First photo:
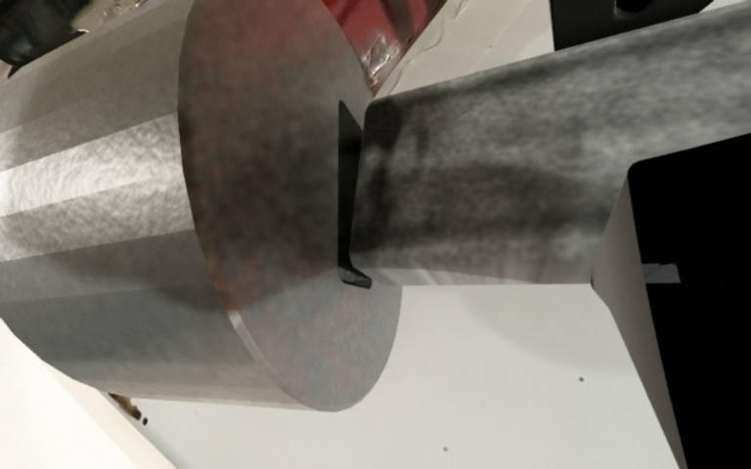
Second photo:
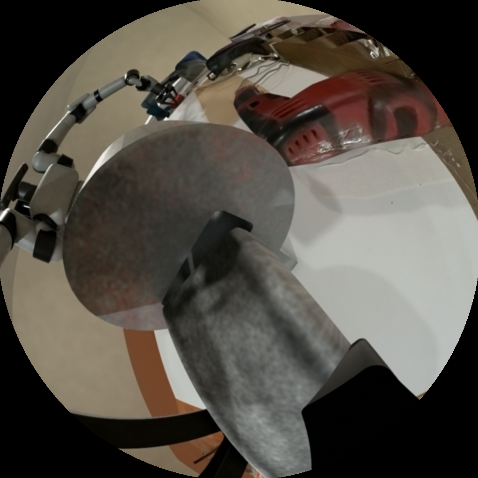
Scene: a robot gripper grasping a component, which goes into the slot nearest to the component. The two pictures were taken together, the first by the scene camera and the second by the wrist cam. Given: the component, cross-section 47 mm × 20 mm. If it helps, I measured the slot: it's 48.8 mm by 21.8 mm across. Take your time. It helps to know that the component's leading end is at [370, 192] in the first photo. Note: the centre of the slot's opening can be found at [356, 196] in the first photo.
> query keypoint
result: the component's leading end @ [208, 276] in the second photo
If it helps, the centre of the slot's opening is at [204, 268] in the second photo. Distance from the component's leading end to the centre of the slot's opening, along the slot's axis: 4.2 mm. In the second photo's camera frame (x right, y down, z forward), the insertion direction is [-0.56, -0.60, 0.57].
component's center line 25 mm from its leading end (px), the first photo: [468, 178]
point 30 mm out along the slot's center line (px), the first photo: [471, 175]
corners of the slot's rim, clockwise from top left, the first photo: [338, 94], [368, 139], [372, 290], [337, 281]
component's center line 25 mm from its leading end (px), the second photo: [241, 334]
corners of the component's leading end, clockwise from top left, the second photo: [233, 222], [261, 240], [193, 307], [159, 306]
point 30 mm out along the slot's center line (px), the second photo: [249, 332]
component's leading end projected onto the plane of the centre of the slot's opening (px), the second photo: [203, 268]
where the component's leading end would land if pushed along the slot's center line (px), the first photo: [355, 195]
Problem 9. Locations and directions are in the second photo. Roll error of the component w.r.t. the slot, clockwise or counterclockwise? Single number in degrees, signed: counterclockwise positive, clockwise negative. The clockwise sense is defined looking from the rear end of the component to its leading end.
-7
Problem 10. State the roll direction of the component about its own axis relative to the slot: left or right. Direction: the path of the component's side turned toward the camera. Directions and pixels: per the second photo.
right
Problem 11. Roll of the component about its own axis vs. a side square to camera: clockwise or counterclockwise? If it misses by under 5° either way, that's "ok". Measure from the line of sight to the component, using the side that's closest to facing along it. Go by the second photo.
counterclockwise
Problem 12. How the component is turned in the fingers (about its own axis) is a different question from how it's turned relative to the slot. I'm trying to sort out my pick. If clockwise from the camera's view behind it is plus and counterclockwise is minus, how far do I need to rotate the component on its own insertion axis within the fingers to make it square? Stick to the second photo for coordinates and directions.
-7°
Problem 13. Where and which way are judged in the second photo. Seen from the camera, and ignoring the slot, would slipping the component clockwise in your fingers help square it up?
No
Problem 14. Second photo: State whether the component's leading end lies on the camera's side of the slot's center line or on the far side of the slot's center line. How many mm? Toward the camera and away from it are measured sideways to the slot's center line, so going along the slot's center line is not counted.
0.4 mm to the camera's side
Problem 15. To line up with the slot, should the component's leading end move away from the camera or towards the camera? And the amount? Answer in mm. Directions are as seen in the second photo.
0.4 mm away
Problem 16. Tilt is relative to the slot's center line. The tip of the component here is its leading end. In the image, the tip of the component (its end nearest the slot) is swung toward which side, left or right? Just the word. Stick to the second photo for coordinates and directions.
right
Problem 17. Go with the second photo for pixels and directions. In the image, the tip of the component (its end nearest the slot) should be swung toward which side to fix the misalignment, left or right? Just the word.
left
